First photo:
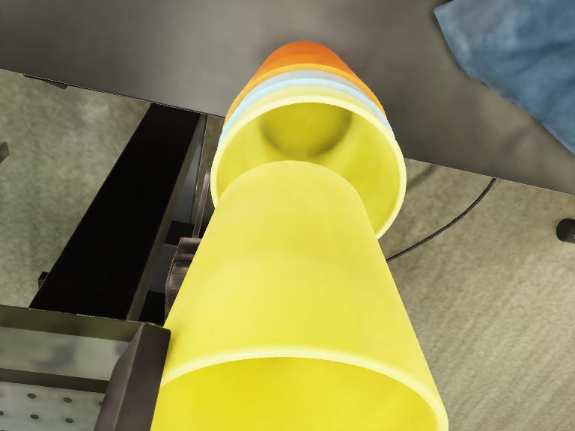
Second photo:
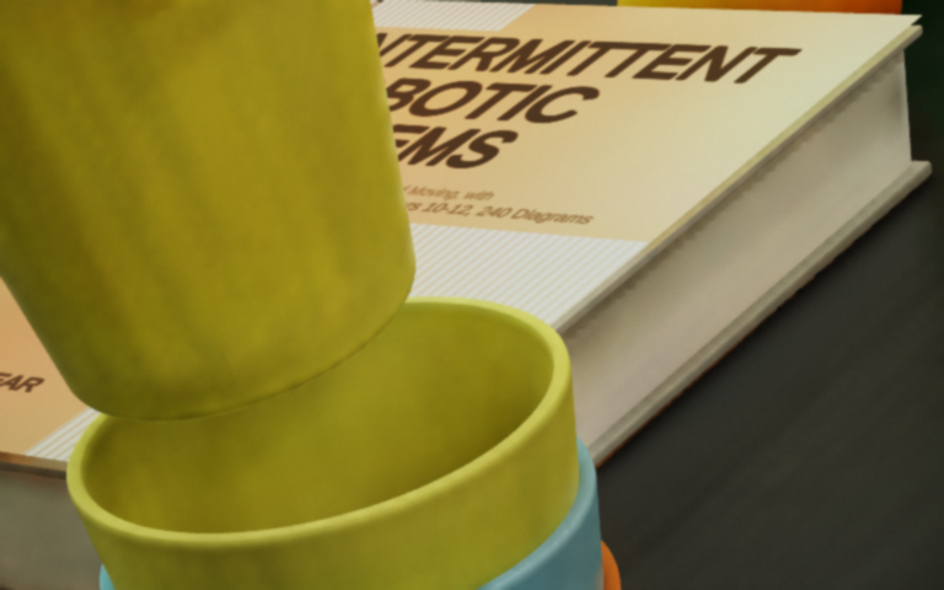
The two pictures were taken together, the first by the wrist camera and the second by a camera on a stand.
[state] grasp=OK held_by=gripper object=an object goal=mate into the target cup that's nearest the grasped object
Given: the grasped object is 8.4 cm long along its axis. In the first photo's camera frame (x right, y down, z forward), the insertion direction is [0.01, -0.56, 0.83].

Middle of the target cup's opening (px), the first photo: (308, 190)
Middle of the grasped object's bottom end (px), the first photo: (290, 219)
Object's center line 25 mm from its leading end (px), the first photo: (289, 267)
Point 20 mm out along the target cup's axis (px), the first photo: (309, 218)
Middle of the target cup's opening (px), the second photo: (316, 410)
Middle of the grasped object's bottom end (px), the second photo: (242, 321)
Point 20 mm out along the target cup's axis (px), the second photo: (285, 292)
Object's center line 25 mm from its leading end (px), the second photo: (189, 180)
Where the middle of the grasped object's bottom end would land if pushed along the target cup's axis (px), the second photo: (268, 416)
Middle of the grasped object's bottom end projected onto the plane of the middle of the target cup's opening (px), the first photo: (290, 196)

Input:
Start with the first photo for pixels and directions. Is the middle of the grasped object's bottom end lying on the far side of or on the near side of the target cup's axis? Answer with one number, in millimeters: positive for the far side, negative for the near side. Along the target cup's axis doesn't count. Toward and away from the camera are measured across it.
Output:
+2.7

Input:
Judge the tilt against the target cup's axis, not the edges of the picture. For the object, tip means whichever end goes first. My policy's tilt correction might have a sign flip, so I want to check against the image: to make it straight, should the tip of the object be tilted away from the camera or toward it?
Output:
The tip should be tilted away from the camera.

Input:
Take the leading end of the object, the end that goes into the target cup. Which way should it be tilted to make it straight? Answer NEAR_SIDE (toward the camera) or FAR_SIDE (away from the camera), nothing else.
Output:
FAR_SIDE

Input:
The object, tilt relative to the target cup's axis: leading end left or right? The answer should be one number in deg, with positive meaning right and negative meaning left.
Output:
+0.6
